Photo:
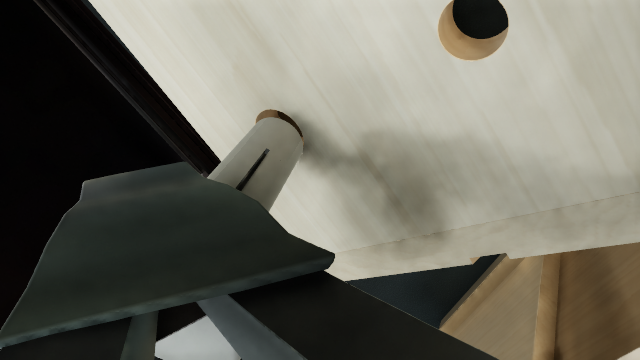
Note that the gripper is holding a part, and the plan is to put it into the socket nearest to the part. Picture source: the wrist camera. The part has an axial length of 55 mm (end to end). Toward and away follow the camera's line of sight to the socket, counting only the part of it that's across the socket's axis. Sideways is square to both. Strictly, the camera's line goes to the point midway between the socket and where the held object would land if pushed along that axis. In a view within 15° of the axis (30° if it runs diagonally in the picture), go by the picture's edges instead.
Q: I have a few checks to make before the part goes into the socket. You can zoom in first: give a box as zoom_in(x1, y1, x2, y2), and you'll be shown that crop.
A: zoom_in(200, 80, 360, 240)
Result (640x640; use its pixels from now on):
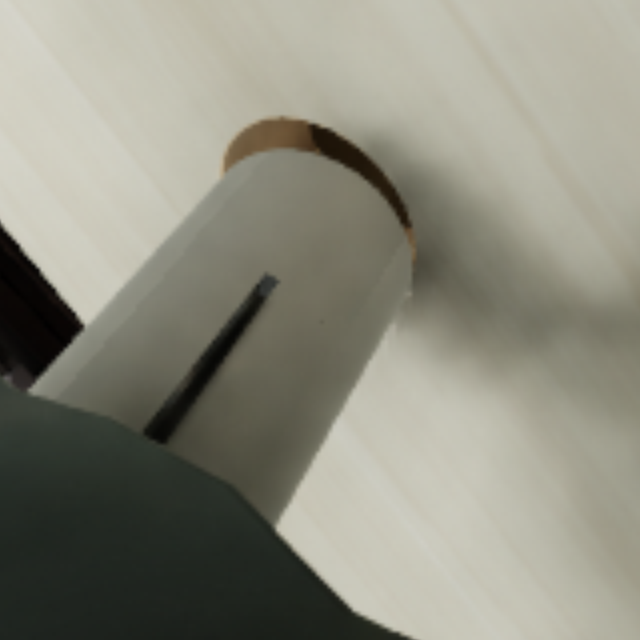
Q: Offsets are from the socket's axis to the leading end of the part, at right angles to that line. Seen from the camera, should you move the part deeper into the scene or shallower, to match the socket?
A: Deeper
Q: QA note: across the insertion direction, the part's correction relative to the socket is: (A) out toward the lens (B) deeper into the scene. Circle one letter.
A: B
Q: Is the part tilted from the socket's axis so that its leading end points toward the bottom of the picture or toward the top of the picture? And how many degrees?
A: up, 6°
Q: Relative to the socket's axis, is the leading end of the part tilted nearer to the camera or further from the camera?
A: further
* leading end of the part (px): (313, 241)
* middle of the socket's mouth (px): (315, 219)
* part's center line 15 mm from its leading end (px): (214, 377)
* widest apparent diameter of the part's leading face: 220 px
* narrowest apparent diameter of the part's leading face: 162 px
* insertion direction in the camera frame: [0.45, -0.58, 0.68]
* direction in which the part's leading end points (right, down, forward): [0.32, -0.61, 0.72]
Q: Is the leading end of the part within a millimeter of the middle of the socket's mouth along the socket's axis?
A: no
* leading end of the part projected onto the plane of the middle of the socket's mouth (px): (360, 193)
